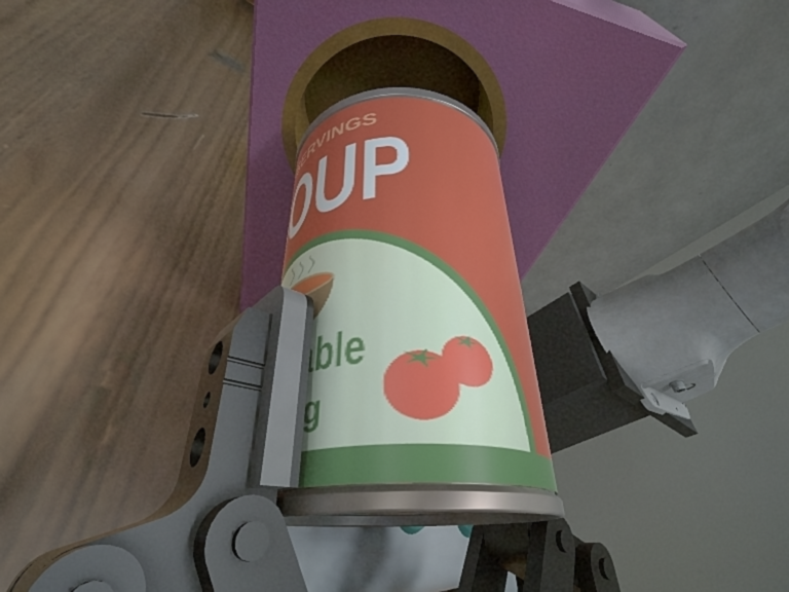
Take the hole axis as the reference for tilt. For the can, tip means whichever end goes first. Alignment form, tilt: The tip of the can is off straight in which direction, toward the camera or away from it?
The tip is off straight by 13° toward the camera.
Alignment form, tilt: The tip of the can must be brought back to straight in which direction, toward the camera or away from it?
The tip must be brought back 13° away from the camera.
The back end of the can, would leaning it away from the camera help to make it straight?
No
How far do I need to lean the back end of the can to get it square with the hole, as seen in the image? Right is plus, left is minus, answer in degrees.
2°
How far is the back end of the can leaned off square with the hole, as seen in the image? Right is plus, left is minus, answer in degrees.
-2°
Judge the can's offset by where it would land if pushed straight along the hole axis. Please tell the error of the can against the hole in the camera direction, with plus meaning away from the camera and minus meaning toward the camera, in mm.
+4.9 mm
